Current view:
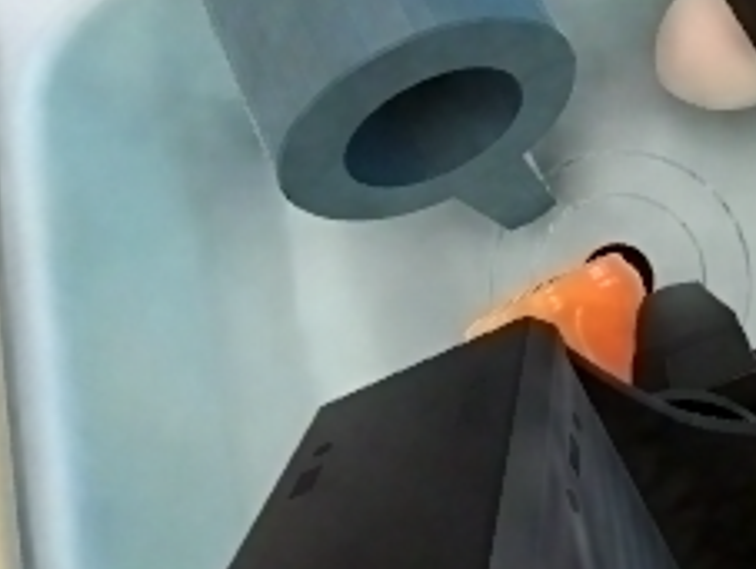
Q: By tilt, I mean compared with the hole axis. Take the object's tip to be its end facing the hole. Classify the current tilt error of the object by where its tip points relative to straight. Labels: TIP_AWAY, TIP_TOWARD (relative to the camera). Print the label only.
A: TIP_TOWARD
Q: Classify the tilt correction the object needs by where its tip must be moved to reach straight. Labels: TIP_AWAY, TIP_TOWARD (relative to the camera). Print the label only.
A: TIP_AWAY
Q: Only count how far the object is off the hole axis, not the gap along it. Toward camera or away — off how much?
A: 2.2 mm away from the camera.
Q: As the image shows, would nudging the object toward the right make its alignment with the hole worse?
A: Yes
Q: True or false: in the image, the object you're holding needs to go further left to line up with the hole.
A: True
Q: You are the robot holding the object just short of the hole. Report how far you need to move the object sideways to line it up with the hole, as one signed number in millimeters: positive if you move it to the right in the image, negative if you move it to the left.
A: -3.4 mm
